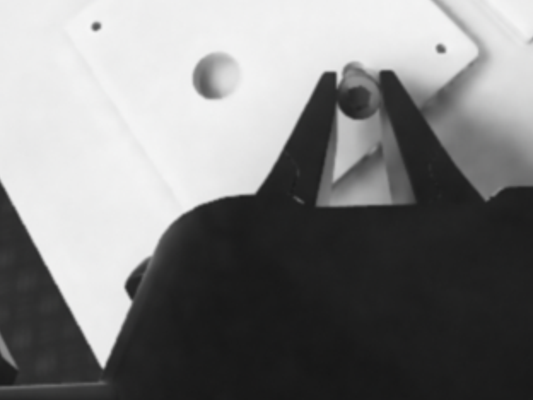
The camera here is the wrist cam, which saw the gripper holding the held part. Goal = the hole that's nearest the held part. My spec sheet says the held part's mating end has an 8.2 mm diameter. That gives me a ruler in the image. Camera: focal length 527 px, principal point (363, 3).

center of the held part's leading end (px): (356, 79)
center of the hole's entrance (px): (355, 73)

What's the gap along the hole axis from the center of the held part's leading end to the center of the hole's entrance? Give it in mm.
Hard to tell from nearly end-on: roughly 0 to 20 mm. A side view would settle it.
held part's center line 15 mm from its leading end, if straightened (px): (353, 68)
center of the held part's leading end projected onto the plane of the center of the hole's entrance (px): (356, 82)

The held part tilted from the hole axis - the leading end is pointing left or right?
left

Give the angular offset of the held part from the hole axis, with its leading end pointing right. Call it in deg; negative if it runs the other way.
-5

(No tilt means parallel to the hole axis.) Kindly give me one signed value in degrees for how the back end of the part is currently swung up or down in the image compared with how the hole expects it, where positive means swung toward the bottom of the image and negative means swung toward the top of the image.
+24°

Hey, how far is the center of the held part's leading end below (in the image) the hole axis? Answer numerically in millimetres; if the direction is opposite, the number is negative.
2.9

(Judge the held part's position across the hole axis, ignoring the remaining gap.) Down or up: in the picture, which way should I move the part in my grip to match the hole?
up
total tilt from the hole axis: 24°
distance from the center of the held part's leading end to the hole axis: 3.0 mm
